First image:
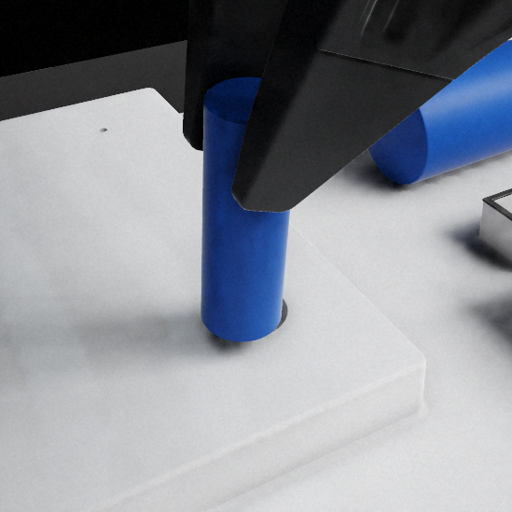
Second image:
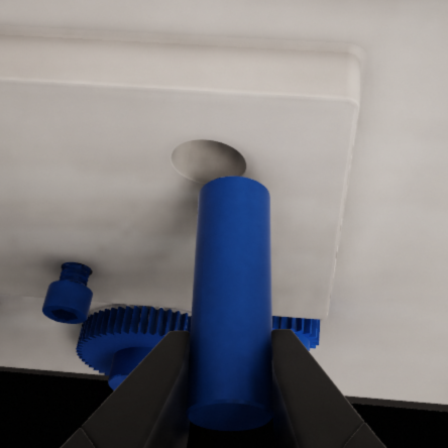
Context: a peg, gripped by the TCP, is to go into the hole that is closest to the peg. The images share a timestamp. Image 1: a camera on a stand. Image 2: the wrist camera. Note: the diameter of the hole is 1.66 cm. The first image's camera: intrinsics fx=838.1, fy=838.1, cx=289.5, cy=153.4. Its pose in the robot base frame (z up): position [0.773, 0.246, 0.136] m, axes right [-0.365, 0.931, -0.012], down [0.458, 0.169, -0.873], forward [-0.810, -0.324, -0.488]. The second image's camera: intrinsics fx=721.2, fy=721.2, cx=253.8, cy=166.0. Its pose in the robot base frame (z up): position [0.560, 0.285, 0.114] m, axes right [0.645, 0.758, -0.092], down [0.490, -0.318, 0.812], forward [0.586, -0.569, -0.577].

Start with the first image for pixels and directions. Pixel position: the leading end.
[241, 314]
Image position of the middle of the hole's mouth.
[247, 310]
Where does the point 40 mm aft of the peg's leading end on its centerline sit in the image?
[249, 146]
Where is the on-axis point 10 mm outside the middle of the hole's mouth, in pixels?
[245, 272]
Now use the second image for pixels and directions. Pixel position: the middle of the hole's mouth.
[208, 163]
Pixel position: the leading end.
[234, 196]
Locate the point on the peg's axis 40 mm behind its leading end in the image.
[230, 367]
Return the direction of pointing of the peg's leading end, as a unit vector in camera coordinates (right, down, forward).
[0.00, -0.79, 0.61]
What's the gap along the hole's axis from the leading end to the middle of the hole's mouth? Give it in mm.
5.4 mm
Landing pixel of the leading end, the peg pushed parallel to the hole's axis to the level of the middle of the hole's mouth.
[236, 176]
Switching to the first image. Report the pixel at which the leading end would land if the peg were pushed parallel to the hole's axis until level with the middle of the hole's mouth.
[242, 335]
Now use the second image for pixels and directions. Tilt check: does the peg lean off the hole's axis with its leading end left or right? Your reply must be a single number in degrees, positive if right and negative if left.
-5
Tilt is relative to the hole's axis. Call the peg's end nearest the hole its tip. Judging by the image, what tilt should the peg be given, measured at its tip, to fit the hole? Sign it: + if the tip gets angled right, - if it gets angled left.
5°
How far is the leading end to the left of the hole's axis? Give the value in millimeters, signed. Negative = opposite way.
-6.8
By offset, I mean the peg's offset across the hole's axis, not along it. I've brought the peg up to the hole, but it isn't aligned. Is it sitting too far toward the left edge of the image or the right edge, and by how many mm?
The right edge, 6.8 mm
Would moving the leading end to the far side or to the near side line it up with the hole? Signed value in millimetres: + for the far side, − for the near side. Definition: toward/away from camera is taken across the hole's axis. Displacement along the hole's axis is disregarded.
-3.5
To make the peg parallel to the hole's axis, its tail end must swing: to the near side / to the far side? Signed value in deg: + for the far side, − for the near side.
3
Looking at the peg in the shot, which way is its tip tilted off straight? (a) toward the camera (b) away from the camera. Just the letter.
b
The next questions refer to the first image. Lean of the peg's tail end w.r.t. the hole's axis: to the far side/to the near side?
near side
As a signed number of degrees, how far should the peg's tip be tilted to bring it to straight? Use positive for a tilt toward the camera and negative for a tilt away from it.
+4°
